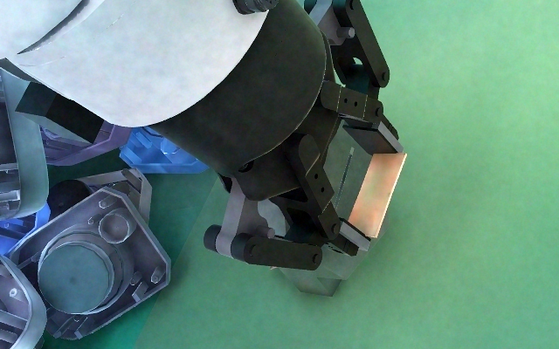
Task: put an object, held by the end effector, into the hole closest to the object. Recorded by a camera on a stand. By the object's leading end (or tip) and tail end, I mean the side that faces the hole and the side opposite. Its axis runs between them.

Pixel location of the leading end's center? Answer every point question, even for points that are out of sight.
[359, 192]

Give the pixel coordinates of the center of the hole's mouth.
[339, 192]

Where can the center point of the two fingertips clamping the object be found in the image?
[368, 194]

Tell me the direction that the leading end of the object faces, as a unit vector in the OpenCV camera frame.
[-0.58, 0.00, 0.82]

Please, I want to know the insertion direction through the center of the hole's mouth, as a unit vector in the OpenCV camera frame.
[-0.67, 0.06, 0.74]

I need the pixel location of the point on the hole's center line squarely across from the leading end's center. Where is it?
[364, 191]

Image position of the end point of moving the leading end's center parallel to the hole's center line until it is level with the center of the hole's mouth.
[335, 193]

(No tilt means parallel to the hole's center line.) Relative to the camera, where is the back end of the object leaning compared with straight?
Toward the camera

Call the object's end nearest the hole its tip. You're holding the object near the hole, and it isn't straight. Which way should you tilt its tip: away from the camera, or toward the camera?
toward

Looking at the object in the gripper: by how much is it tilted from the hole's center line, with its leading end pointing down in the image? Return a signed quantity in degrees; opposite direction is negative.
-3

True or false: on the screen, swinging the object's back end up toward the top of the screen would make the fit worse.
False

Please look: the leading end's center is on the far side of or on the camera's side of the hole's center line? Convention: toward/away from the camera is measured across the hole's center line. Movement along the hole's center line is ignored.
camera's side

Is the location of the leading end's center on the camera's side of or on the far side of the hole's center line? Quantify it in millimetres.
camera's side, 4.2 mm
